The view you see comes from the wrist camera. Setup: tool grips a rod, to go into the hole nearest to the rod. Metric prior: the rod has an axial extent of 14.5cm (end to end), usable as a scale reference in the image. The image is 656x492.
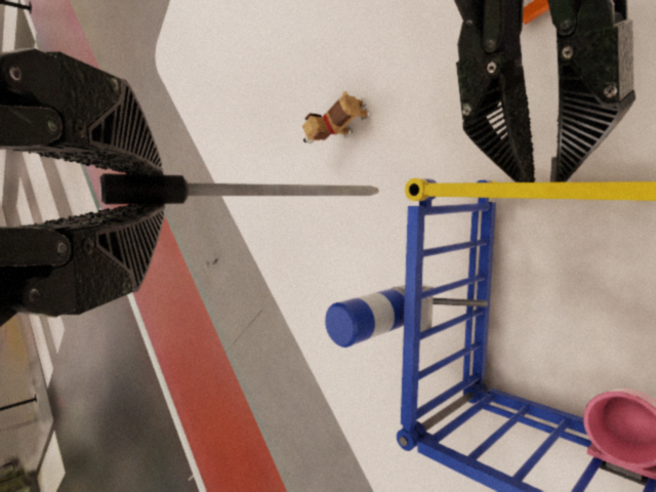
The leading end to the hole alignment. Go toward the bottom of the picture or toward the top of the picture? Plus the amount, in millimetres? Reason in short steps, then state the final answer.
Leading end at (377, 190), hole at (413, 189)
Gap along the axis ≈ 24.7 mm
Pushed straight in, it lands at (401, 190)
Its miss has a component of 0.7 px toward the bottom of the picture
Scale that way ≈ 1.63 px/mm
Offset = 0.7 / 1.63 = 0.4 mm
Answer: 0.4 mm up

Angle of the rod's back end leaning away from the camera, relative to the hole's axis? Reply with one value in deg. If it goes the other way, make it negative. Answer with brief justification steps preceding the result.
If it were straight, the rod would be seen about 39° from end-on
It's seen about 53° from end-on
Its back end leans 53 - 39 = 14° further from the camera, so its leading end points nearer to the camera
Answer: 14

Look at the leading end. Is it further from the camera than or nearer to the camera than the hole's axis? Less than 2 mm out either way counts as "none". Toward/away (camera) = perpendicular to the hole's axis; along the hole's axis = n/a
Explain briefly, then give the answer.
Leading end at (377, 190), hole at (413, 189)
Gap along the axis ≈ 24.7 mm
Pushed straight in, it lands at (401, 190)
Its miss has a component of 12.0 px further from the camera
Scale that way ≈ 1.34 px/mm
Offset = 12.0 / 1.34 = 9.0 mm
Answer: Further

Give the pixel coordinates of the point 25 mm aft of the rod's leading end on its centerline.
(341, 190)

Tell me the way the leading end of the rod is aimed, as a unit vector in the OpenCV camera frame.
[0.86, -0.06, 0.51]

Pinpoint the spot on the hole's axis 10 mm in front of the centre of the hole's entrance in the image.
(404, 189)

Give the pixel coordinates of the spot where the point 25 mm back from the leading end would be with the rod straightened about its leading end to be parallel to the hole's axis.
(348, 191)

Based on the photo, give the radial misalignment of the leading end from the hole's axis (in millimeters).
9.0
